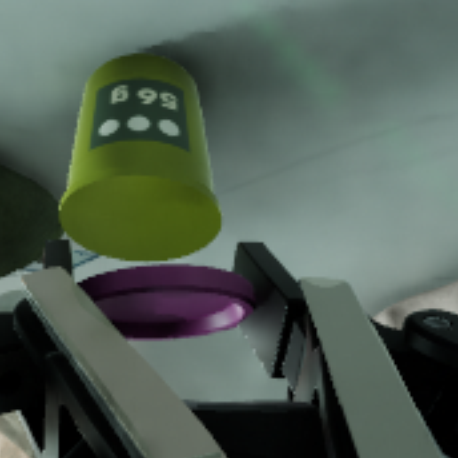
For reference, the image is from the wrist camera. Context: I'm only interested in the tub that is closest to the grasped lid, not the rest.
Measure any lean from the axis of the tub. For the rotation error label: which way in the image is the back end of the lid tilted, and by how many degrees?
Right, 5°
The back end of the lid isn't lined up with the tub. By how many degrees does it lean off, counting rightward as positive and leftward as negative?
+5°
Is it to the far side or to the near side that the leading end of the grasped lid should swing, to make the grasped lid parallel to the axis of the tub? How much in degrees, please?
Far side, 7 degrees
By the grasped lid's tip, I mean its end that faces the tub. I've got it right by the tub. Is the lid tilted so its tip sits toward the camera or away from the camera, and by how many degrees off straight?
Tip toward the camera, 7°
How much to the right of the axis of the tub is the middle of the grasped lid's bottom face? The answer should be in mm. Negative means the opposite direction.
6.1
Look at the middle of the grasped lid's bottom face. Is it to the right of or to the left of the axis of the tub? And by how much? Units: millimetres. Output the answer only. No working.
Right, 6.1 mm
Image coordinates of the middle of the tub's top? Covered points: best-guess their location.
(139, 223)
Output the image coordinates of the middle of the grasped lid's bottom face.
(157, 296)
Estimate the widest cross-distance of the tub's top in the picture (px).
163 px
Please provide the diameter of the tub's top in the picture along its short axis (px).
86 px
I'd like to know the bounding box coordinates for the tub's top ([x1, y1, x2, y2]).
[59, 175, 222, 261]
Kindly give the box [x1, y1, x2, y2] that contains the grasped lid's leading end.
[66, 263, 253, 320]
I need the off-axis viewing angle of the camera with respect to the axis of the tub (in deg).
58 degrees
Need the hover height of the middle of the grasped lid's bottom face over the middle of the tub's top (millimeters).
22.3 mm
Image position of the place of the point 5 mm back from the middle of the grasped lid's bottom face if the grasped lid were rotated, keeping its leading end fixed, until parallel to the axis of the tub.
(157, 313)
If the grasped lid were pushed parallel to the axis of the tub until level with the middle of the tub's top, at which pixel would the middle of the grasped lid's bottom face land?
(160, 226)
